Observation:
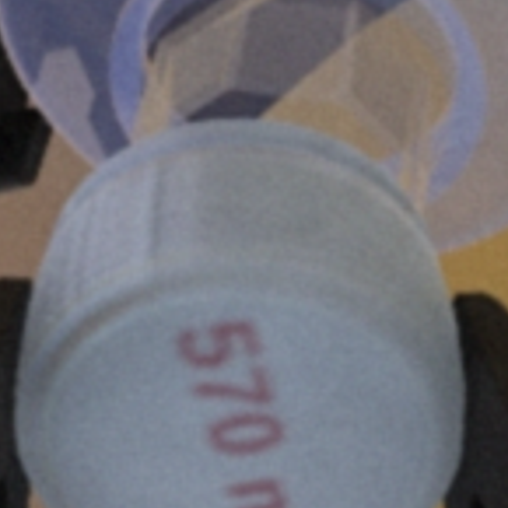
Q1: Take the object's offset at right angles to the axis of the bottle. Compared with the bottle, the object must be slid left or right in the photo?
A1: Right

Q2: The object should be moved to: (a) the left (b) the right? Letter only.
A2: b

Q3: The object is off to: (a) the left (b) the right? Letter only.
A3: a

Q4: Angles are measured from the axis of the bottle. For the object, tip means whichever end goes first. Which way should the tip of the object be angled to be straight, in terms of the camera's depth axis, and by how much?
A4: Toward the camera, 4°

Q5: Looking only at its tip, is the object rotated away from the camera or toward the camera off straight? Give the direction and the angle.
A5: Away from the camera, 4°

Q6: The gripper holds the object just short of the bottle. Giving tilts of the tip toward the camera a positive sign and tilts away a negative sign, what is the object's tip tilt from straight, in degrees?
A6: -4°

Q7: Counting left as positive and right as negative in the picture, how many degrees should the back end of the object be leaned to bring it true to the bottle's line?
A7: 6°
